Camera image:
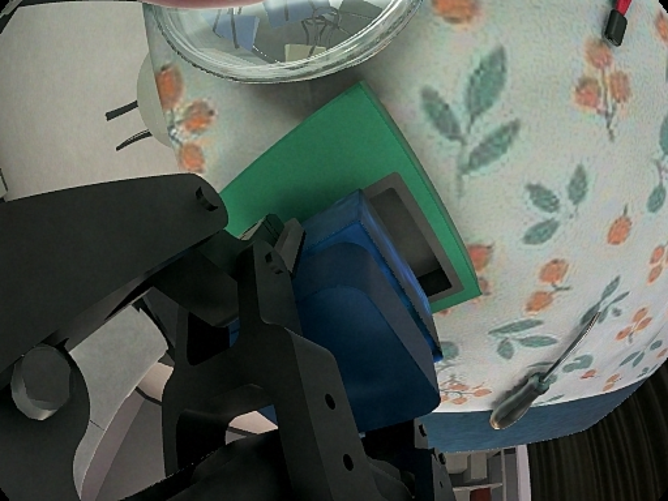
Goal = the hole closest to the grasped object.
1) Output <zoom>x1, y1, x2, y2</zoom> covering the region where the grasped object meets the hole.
<zoom>150, 70, 540, 460</zoom>
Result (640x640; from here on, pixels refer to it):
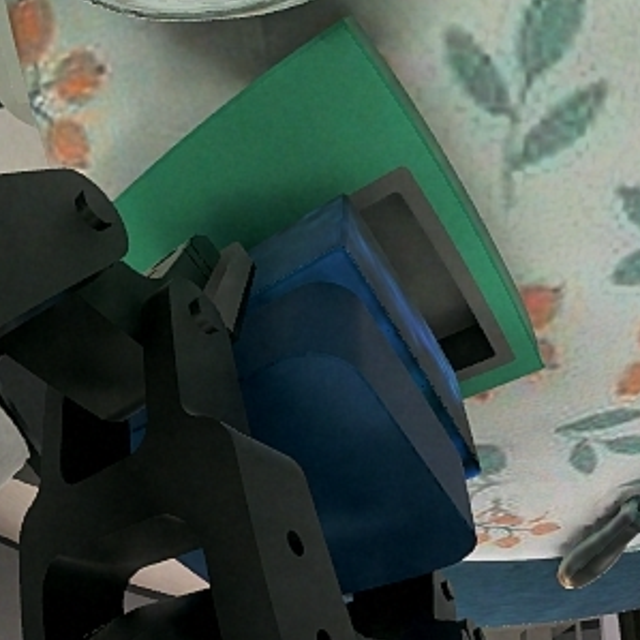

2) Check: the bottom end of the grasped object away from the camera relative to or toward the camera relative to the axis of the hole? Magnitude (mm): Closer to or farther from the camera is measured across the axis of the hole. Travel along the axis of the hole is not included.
1.1 mm toward

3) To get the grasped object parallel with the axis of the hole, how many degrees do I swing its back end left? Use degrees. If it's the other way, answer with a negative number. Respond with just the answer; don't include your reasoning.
3

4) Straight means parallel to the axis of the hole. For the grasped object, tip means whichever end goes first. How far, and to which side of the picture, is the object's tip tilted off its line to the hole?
3° to the left

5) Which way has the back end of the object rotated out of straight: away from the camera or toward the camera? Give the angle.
Toward the camera, 10°

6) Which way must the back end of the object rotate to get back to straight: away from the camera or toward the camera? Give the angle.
Away from the camera, 10°

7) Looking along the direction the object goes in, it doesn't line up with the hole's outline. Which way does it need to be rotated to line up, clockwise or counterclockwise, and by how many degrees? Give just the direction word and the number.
counterclockwise 2

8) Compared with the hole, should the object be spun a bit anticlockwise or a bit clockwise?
anticlockwise

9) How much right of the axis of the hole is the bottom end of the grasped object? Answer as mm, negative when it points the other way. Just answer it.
-13.7

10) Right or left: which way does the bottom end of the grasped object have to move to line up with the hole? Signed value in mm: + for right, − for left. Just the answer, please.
13.7
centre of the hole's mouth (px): [360, 325]
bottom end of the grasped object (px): [308, 344]
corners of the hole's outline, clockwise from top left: [216, 292], [398, 189], [497, 355], [332, 416]
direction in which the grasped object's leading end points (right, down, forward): [0.10, -0.44, 0.89]
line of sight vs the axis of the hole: 40°
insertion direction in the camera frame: [0.18, -0.58, 0.79]
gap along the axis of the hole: 13.6 mm
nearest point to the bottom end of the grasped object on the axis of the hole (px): [356, 356]
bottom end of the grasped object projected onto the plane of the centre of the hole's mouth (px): [315, 314]
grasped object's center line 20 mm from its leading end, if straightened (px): [294, 397]
